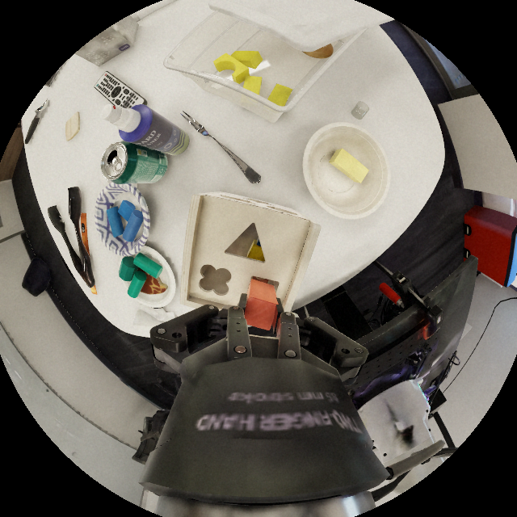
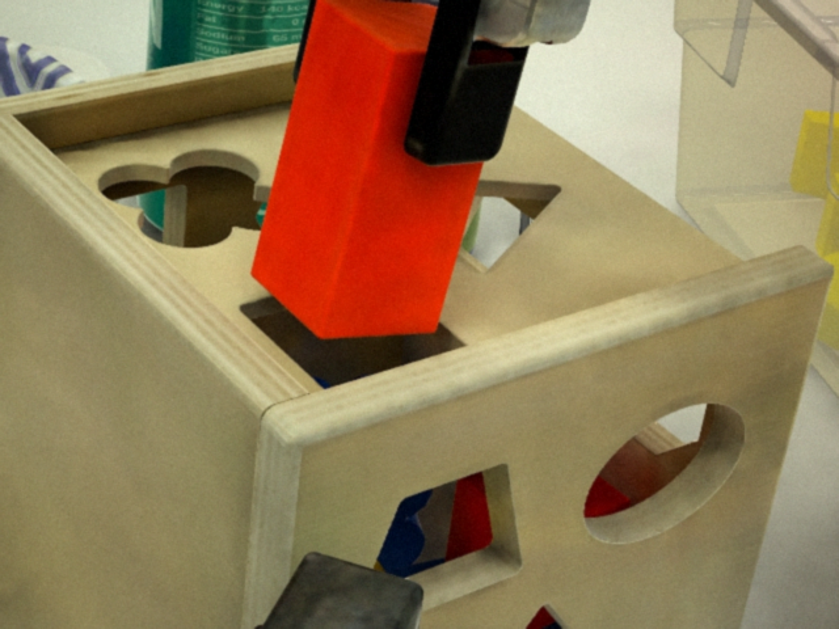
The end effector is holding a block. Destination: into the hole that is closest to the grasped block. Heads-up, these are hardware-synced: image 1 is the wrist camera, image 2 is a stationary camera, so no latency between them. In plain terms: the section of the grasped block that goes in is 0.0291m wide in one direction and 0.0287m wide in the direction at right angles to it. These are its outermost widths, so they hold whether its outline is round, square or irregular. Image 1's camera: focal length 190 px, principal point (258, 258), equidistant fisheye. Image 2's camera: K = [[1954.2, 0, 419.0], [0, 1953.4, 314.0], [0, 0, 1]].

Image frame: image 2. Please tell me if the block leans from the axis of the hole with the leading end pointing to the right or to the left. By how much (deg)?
left, 8°

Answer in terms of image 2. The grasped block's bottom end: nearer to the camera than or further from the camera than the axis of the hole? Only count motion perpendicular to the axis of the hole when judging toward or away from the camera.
further

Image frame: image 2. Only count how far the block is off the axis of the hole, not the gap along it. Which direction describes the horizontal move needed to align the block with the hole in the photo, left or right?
Right
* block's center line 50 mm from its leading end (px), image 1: (259, 310)
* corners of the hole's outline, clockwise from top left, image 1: (251, 275), (279, 282), (271, 305), (245, 299)

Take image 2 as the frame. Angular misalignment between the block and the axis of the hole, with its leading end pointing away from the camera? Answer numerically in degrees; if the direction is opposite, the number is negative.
-8

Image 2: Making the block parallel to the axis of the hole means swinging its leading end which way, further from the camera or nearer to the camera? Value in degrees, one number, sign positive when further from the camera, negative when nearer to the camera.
8
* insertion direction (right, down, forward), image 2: [-0.11, 0.84, 0.53]
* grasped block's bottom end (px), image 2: (342, 305)
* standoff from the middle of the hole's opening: 4 mm
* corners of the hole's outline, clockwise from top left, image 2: (235, 306), (375, 269), (473, 349), (329, 394)
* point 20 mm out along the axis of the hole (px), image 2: (363, 243)
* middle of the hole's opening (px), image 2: (353, 328)
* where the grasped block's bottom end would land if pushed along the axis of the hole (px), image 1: (259, 291)

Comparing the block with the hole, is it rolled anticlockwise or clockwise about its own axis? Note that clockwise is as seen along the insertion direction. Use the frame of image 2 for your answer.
clockwise

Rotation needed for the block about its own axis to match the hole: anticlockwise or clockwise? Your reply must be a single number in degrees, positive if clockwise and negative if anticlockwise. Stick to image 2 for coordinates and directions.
-3
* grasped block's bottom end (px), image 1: (259, 292)
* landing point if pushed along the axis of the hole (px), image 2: (340, 321)
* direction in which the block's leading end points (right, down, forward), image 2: [-0.25, 0.89, 0.39]
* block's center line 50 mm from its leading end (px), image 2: (402, 74)
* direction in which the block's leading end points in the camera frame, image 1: [-0.01, -0.16, 0.99]

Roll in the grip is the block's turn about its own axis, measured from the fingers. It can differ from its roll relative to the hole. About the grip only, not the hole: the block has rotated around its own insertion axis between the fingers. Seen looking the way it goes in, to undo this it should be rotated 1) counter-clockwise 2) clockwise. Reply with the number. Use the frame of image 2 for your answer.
1

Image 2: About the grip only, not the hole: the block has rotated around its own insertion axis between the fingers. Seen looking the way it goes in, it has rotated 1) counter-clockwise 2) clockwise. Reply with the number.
2
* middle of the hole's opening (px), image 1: (262, 291)
